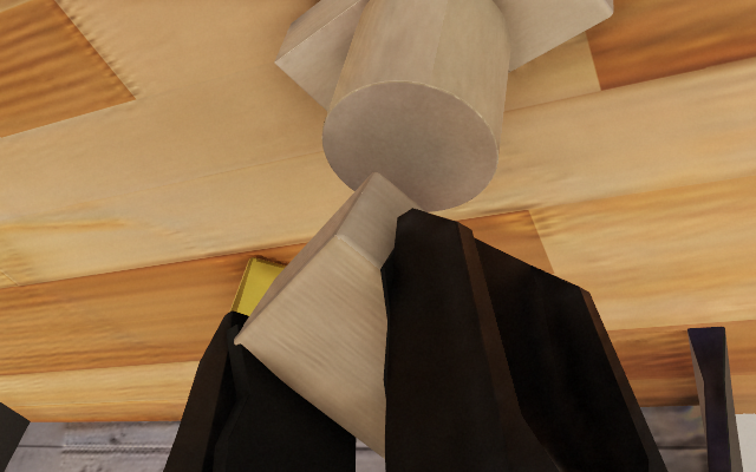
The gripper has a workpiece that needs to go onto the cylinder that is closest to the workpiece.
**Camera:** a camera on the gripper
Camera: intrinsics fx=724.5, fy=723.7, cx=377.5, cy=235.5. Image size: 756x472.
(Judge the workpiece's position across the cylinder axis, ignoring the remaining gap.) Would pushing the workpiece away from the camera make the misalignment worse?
Yes
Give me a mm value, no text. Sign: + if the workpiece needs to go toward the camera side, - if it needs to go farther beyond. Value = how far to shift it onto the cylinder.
2.5
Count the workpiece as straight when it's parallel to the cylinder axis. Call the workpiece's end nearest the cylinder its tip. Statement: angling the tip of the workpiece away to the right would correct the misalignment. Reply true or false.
false
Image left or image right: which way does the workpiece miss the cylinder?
Image right
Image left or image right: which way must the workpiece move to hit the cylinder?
Image left
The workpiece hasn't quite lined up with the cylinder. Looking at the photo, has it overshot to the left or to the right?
It has overshot to the right.
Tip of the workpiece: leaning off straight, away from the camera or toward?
Away
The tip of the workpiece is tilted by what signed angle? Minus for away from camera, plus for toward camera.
-11°
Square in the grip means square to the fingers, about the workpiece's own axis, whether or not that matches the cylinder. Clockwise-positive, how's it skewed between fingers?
-10°
